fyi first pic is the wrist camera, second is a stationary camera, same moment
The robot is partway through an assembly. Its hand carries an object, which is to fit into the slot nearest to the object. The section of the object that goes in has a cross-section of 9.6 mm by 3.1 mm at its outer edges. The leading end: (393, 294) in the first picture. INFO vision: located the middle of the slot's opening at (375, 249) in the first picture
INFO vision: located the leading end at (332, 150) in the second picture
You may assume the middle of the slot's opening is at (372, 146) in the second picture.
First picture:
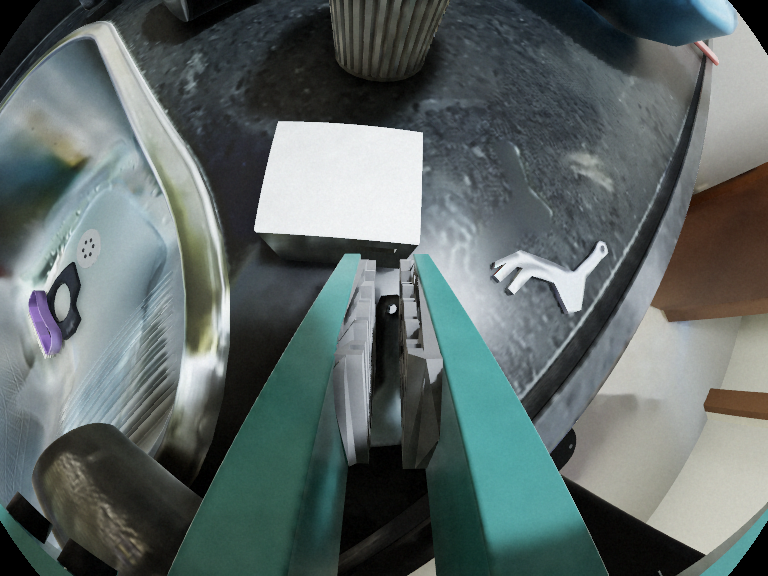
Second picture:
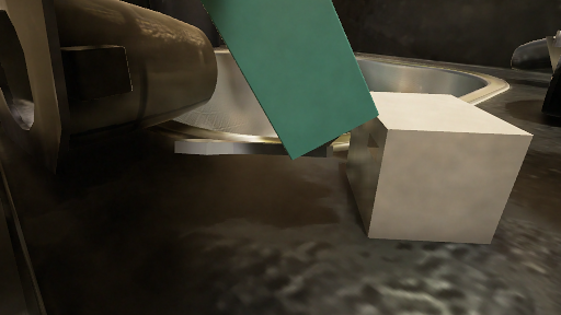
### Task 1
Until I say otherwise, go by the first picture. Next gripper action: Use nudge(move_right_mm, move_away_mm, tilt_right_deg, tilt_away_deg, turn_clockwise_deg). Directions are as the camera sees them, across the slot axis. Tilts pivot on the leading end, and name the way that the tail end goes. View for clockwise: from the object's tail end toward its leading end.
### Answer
nudge(-5.8, 0.0, 0, 0, 19)
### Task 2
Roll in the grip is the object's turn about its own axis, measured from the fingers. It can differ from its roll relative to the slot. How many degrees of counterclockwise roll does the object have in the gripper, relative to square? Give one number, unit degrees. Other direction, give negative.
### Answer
13
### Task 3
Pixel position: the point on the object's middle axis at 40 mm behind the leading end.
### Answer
(383, 432)
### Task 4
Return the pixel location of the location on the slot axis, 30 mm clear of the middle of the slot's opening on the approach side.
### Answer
(368, 354)
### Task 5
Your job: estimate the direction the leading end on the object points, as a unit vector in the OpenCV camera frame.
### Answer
[0.07, -0.99, 0.13]
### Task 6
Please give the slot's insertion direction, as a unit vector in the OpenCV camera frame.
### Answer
[0.07, -0.99, 0.13]
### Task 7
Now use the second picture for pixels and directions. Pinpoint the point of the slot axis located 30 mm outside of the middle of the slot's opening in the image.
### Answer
(272, 142)
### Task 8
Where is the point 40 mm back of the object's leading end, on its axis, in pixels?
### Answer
(191, 145)
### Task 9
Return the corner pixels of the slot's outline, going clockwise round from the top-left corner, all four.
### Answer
(369, 132), (378, 146), (375, 162), (367, 147)
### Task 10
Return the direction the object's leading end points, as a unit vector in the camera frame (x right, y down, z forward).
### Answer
[1.00, 0.04, -0.02]
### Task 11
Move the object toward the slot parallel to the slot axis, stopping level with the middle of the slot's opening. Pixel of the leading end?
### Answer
(377, 152)
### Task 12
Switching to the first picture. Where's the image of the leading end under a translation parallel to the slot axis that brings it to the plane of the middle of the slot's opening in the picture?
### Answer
(396, 251)
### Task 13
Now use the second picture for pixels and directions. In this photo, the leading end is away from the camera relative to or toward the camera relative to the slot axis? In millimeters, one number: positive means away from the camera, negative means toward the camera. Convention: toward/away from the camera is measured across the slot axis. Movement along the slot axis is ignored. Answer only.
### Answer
-5.6
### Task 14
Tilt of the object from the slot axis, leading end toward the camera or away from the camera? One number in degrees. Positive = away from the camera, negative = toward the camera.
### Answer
0
